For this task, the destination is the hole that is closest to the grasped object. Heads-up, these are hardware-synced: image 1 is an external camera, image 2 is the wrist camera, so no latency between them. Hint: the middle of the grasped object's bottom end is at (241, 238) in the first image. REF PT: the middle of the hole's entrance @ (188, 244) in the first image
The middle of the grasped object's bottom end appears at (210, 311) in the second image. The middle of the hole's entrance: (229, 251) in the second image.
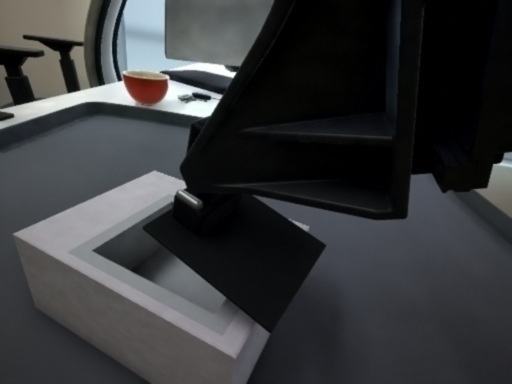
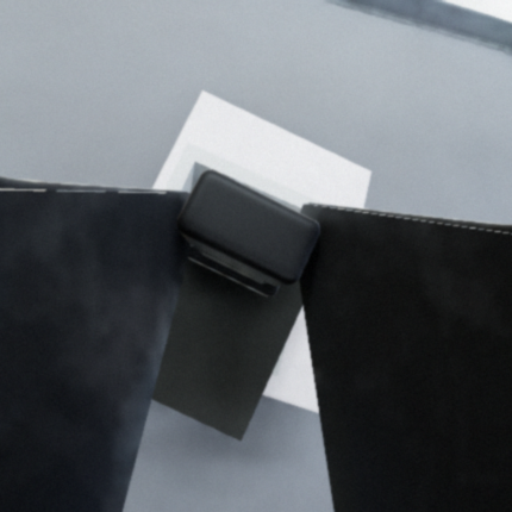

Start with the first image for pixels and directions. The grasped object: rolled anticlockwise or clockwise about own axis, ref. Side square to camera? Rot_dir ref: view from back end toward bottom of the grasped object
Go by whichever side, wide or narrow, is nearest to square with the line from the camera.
clockwise

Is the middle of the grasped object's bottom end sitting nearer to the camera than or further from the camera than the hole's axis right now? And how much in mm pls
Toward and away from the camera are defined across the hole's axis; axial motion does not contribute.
15.4 mm nearer

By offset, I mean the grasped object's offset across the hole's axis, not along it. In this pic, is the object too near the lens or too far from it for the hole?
Too near

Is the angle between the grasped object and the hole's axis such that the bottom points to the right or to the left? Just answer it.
left

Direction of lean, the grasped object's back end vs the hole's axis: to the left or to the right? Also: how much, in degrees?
8° right

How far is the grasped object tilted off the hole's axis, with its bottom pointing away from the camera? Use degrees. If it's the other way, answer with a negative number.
12

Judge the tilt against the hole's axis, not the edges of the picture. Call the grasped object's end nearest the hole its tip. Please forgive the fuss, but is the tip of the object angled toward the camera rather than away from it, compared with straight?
No

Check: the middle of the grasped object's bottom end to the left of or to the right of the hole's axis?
right

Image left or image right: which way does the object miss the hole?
Image right

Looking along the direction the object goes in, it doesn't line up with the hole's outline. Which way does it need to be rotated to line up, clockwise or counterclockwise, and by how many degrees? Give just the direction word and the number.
counterclockwise 6

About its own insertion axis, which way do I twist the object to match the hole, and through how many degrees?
Counterclockwise, through 6 degrees.
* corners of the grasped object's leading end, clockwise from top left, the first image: (141, 229), (223, 178), (325, 247), (270, 334)
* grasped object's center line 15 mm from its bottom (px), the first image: (249, 218)
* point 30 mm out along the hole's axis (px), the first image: (190, 198)
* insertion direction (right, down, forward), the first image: [-0.14, 0.87, 0.47]
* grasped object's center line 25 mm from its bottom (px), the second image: (205, 318)
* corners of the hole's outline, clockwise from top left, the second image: (194, 161), (308, 211), (268, 352), (128, 302)
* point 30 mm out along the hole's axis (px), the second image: (244, 228)
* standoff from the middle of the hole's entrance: 18.3 mm
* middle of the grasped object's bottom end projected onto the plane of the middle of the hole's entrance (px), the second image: (205, 316)
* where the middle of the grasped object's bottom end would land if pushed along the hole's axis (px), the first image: (237, 266)
